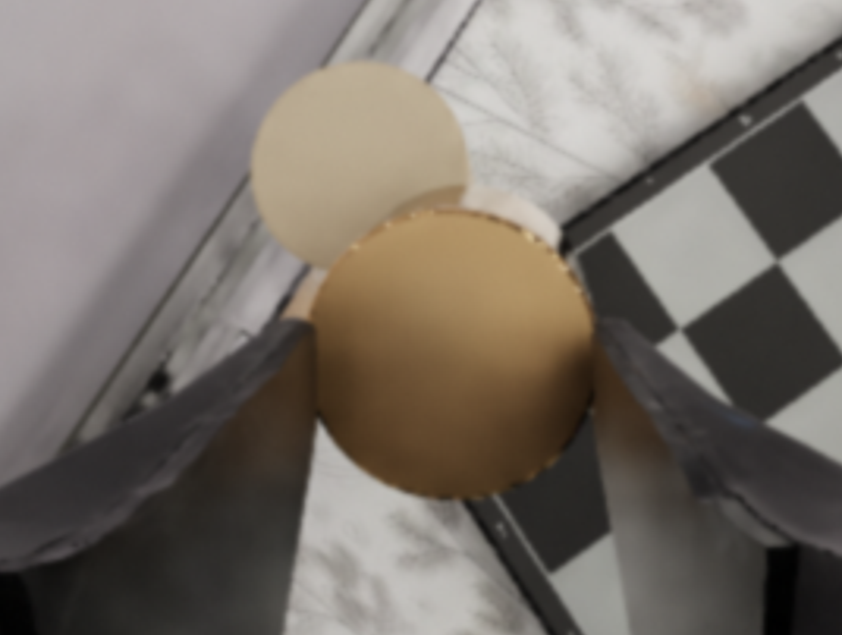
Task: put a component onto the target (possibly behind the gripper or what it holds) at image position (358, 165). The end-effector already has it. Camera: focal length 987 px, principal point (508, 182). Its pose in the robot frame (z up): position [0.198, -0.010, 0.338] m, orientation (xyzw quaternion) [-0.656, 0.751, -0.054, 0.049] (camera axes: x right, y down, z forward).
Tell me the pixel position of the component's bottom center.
(467, 303)
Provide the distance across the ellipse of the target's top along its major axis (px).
221 px
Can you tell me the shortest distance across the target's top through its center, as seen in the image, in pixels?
212 px
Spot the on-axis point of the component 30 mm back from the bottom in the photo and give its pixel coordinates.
(454, 346)
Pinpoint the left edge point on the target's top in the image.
(248, 165)
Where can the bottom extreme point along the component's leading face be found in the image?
(468, 419)
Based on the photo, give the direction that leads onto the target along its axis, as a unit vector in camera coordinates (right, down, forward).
[0.00, 0.15, 0.99]
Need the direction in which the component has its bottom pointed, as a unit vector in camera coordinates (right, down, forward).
[0.02, -0.09, 1.00]
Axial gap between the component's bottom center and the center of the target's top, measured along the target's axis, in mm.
Can't tell exactly when looking along the axis: roughly 6 to 27 mm. A side view would settle it.
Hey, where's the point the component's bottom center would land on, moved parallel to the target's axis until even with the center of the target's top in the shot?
(470, 305)
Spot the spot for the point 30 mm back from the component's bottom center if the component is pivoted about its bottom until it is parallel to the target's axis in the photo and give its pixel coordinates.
(458, 298)
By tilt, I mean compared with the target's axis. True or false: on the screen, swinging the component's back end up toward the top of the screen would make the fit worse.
False
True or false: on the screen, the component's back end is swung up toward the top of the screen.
False
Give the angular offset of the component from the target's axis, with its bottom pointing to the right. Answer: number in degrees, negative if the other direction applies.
+1
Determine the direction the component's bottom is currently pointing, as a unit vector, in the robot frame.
[0.23, -0.05, -0.97]
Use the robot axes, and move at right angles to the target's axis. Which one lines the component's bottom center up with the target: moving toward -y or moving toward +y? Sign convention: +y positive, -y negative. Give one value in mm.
+18.4
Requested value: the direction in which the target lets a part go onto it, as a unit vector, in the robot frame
[0.00, 0.00, -1.00]
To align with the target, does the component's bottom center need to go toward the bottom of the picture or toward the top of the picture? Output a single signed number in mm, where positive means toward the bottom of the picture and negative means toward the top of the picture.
-27.2
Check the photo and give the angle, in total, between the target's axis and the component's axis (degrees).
14°
